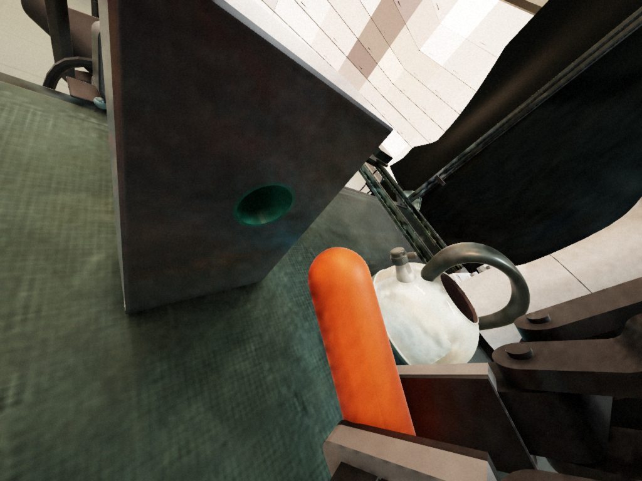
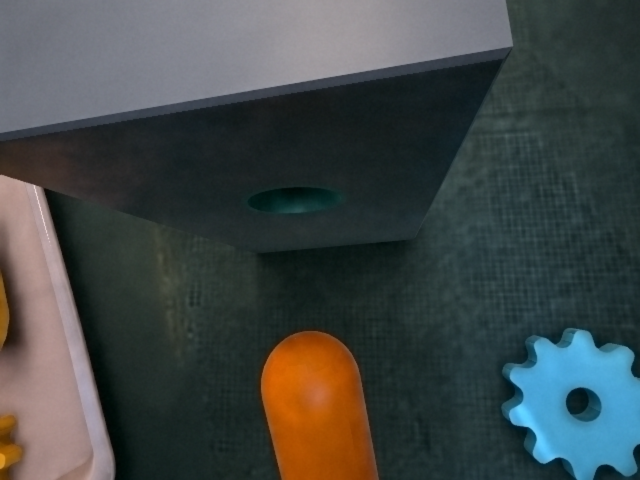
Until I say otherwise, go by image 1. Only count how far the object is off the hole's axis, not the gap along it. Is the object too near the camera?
Yes
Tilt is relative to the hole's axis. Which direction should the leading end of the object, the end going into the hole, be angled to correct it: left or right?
left
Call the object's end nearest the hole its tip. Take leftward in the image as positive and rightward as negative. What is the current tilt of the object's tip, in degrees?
-13°
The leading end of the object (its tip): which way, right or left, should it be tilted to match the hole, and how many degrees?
Left, 13°
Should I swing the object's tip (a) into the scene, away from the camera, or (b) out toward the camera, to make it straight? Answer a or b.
a
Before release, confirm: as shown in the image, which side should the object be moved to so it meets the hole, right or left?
Left
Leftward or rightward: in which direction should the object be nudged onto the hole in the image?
Leftward
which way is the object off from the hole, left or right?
right
